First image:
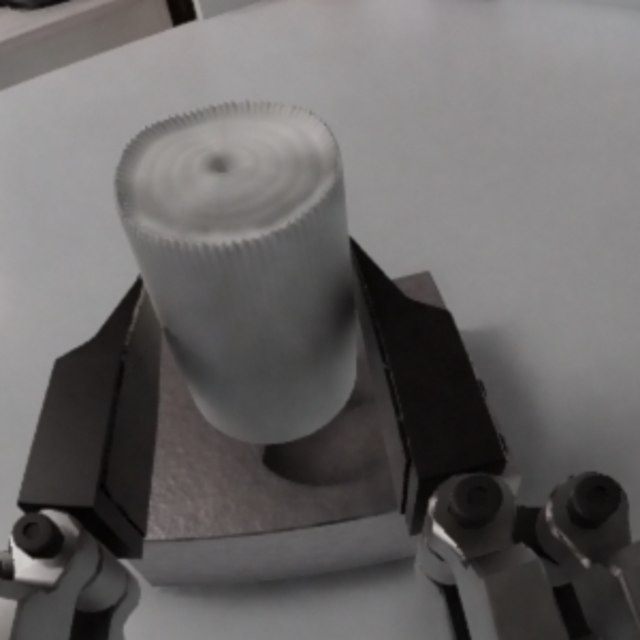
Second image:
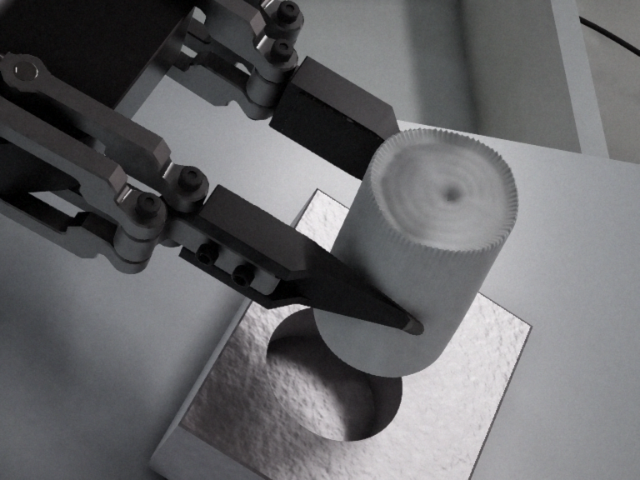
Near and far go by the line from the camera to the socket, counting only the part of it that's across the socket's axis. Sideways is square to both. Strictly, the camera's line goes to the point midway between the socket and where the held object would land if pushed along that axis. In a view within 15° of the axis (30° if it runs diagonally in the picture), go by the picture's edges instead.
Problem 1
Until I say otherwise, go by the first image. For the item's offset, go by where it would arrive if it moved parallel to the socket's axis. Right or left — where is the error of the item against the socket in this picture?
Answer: Left

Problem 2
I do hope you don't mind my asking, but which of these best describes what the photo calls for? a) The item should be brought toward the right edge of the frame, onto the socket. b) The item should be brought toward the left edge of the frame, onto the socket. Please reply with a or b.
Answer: a

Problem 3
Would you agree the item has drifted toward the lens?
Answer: No

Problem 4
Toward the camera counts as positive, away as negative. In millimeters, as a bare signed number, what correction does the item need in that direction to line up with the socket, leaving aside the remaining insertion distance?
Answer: 2

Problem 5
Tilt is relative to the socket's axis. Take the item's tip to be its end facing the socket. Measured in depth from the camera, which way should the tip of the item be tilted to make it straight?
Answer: Toward the camera

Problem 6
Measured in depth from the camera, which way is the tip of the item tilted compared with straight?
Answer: Away from the camera
